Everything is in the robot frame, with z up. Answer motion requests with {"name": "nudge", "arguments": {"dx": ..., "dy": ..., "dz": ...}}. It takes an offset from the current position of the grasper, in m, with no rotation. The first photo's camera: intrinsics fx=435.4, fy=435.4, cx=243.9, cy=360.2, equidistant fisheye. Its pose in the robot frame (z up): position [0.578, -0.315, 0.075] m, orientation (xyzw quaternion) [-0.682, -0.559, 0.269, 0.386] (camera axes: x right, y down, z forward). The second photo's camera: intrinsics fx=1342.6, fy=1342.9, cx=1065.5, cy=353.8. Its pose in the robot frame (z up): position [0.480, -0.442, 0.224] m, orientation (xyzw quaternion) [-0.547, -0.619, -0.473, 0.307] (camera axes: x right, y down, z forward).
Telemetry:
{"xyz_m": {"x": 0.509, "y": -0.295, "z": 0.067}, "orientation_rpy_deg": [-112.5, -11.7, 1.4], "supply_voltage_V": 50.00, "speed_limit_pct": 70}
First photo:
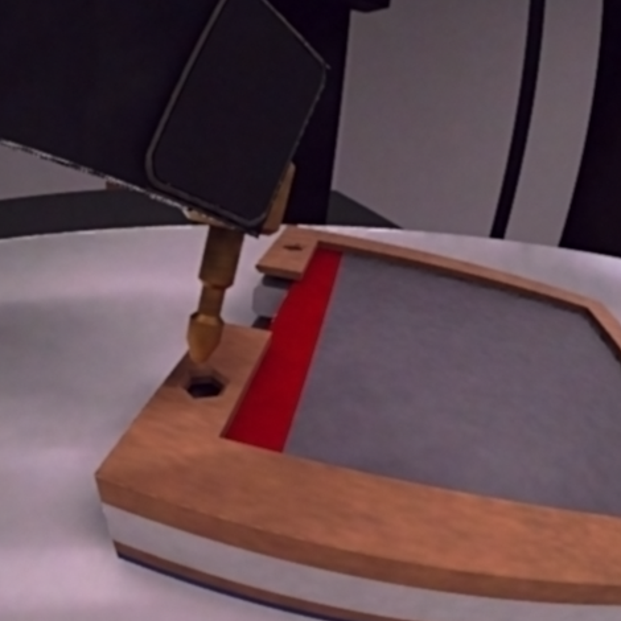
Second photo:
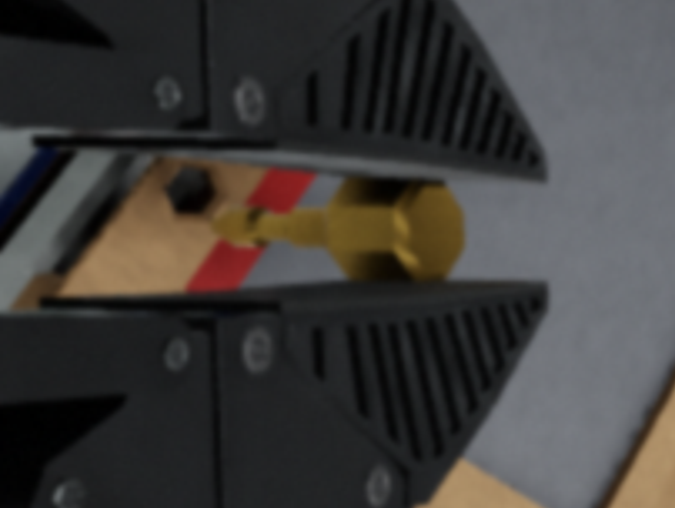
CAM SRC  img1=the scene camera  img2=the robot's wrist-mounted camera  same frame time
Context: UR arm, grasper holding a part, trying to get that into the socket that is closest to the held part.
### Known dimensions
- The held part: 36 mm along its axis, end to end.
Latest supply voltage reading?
50.00 V
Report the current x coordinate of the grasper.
0.509
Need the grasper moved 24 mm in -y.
{"name": "nudge", "arguments": {"dx": 0.000, "dy": -0.024, "dz": 0.000}}
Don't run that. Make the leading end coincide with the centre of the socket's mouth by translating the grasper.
{"name": "nudge", "arguments": {"dx": -0.004, "dy": 0.002, "dz": -0.008}}
